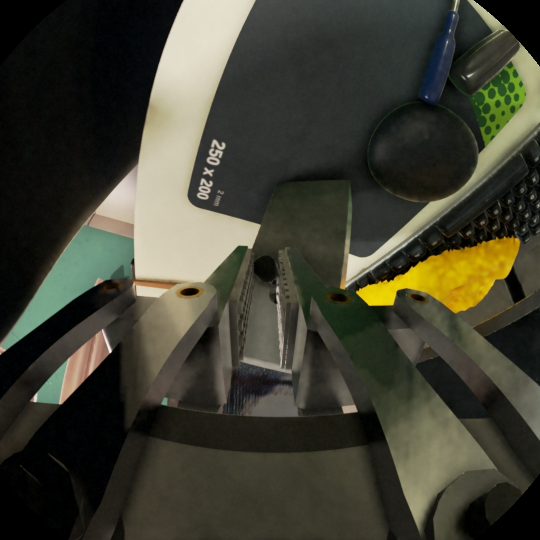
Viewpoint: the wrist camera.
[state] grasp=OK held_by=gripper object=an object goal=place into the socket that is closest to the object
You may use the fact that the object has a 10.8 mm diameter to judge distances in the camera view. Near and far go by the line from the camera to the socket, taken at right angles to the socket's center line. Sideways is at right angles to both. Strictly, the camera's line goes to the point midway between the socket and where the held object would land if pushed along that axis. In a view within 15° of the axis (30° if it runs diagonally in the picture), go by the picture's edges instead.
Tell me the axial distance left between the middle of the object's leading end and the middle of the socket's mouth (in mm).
4 mm
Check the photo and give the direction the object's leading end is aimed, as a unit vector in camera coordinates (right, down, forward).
[0.32, 0.54, 0.78]
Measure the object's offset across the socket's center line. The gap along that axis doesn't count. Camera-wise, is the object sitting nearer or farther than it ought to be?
farther
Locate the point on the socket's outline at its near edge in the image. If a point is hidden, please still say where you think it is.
x=285, y=302
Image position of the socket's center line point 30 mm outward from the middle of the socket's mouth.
x=260, y=259
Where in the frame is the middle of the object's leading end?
x=274, y=282
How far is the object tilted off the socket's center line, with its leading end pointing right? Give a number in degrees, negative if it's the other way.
+1
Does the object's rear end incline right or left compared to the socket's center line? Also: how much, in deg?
Left, 1°
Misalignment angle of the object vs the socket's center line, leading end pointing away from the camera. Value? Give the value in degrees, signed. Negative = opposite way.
-1
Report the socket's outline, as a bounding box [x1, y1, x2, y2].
[268, 283, 291, 304]
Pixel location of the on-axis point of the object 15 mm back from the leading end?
x=263, y=265
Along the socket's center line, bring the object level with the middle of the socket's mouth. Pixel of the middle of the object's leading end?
x=276, y=286
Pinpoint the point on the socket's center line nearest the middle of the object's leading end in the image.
x=277, y=289
